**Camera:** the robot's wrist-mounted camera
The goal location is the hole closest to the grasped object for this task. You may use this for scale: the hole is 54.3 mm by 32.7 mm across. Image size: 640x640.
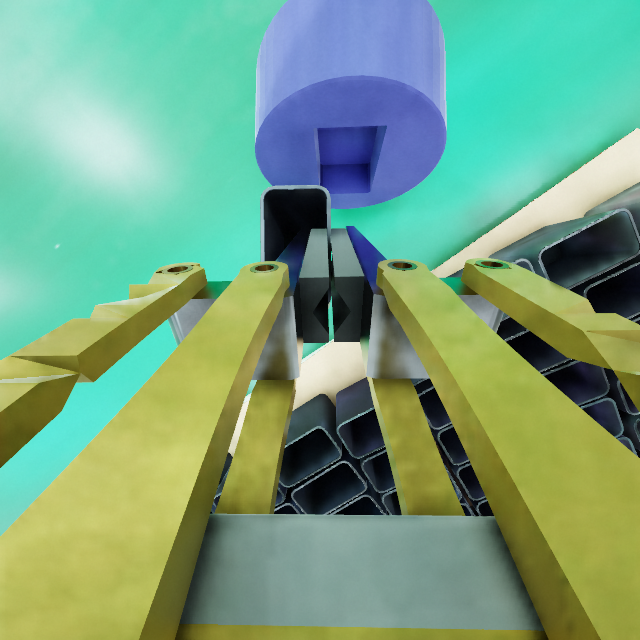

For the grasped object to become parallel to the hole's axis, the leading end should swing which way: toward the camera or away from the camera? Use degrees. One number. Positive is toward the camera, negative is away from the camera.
-2

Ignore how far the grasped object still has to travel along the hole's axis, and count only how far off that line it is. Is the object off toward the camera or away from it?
toward

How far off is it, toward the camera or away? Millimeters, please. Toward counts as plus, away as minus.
+3.7 mm

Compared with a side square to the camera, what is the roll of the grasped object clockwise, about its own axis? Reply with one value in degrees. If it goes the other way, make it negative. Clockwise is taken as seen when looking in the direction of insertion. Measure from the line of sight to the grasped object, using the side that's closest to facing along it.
-5

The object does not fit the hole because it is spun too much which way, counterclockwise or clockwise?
clockwise
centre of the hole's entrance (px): (347, 166)
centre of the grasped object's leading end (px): (301, 211)
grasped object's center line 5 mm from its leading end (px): (301, 221)
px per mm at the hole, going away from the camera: 1.2
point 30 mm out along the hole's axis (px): (346, 220)
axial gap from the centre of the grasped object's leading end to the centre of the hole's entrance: 27.1 mm
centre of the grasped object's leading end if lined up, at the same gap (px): (346, 215)
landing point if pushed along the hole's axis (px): (301, 162)
